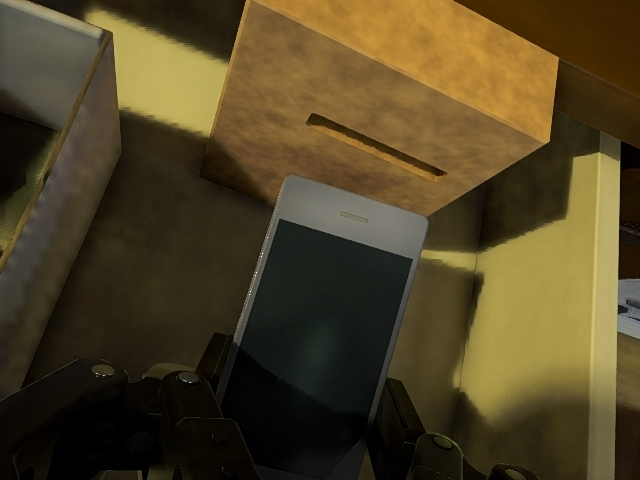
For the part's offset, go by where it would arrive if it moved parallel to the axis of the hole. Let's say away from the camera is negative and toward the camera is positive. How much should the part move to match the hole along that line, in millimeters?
+4.2 mm

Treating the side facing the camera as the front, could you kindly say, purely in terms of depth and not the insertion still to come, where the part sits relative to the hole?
Behind it

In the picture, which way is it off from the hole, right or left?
left

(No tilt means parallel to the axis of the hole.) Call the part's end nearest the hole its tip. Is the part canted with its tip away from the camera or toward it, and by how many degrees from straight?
Tip toward the camera, 15°

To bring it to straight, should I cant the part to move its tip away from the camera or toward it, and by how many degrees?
Tip away from the camera, 15°

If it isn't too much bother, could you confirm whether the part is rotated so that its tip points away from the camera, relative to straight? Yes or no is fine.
No
